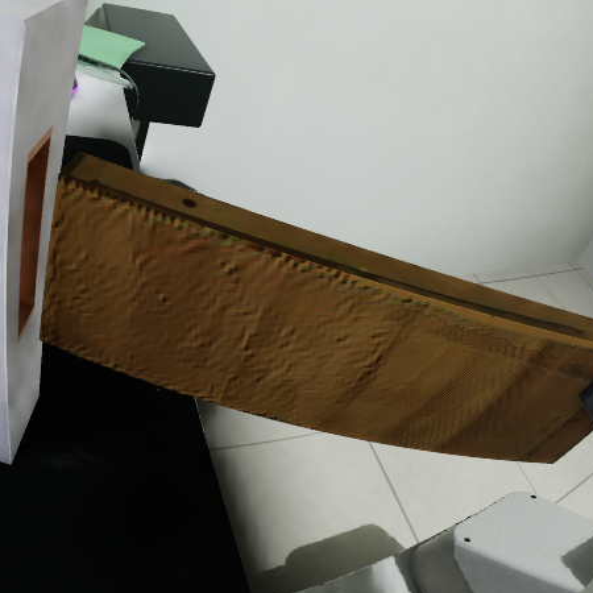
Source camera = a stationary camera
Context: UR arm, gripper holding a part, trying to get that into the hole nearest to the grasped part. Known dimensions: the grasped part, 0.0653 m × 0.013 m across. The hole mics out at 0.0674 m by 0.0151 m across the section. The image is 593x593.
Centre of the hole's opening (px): [30, 248]
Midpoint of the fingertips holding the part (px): [587, 365]
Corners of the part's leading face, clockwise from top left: [79, 150], [54, 313], [38, 340], [57, 173]
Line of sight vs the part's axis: 76°
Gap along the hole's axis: 8 mm
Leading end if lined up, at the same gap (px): [54, 256]
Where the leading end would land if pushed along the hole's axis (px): [30, 248]
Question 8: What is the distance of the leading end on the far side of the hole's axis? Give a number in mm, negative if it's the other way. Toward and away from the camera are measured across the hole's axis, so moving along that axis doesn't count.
0
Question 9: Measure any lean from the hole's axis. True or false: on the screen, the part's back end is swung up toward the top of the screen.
False
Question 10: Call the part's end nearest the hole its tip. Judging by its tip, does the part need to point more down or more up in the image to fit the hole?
down
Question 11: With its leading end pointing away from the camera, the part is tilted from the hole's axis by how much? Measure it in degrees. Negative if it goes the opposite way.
3
